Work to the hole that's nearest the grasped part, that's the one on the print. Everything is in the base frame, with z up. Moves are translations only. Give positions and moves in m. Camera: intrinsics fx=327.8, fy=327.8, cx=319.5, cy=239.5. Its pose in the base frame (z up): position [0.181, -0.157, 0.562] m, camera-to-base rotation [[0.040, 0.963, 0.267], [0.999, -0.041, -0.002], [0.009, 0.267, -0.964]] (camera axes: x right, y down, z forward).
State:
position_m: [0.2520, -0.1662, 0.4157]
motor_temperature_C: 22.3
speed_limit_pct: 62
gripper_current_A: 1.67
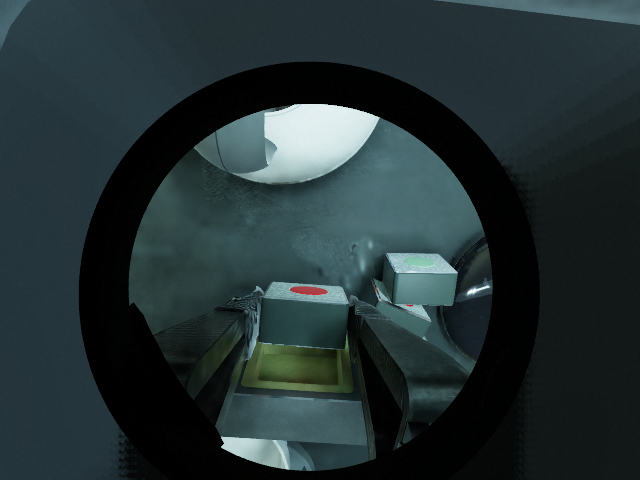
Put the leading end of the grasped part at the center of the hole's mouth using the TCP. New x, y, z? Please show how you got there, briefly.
Now at [0.2520, -0.1662, 0.4157]
Move by [0.0125, -0.0017, -0.0017]
x: 0.2520 + 0.0125 = 0.2645
y: -0.1662 - 0.0017 = -0.1679
z: 0.4157 - 0.0017 = 0.4140
Final answer: [0.2645, -0.1679, 0.4140]
